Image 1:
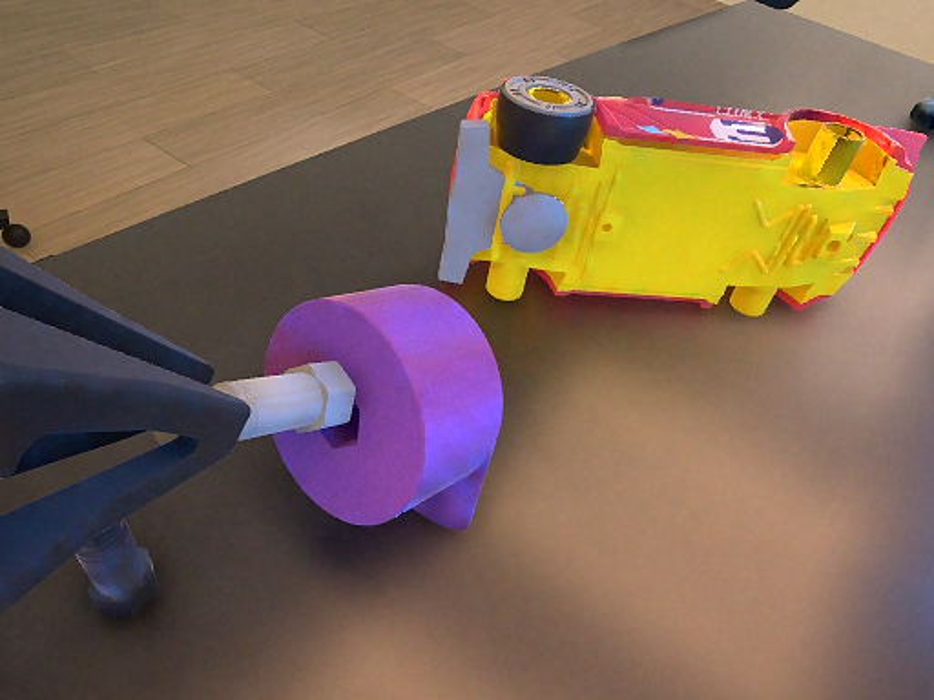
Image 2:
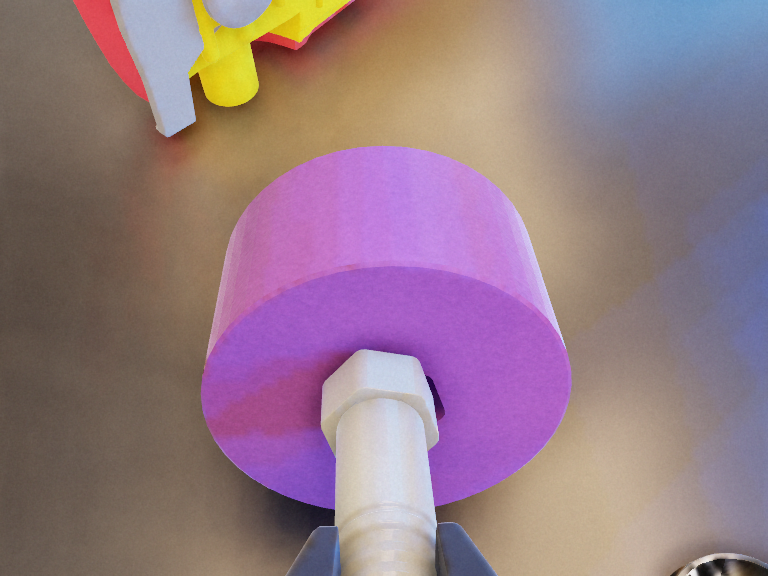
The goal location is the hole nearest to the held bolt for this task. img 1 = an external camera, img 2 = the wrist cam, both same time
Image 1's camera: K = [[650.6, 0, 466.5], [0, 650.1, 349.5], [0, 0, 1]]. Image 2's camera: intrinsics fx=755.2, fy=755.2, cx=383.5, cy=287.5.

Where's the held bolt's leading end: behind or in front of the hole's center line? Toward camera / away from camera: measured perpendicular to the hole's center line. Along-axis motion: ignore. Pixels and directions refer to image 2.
in front
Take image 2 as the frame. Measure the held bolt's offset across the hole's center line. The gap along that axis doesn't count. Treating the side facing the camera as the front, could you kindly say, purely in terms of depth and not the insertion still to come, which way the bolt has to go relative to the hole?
Toward the back
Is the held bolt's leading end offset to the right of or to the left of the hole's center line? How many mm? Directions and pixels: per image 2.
1.6 mm left
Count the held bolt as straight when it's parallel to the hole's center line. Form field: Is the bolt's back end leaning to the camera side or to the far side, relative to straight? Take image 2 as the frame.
The back end leans 9° to the camera side.
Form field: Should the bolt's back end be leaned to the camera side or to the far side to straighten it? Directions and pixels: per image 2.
The back end should be leaned 9° to the far side.
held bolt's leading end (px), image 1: (330, 394)
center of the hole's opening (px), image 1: (335, 415)
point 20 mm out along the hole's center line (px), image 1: (281, 434)
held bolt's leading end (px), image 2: (378, 392)
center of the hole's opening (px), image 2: (387, 408)
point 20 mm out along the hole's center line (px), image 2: (393, 495)
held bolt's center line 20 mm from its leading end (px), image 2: (382, 470)
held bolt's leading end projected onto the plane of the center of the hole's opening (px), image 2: (377, 380)
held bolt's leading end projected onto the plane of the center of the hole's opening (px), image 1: (338, 391)
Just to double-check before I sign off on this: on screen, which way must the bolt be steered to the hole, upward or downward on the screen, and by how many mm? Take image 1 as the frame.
Downward, 6.4 mm
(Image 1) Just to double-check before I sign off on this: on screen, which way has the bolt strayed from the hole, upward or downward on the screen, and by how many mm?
Upward, 6.4 mm
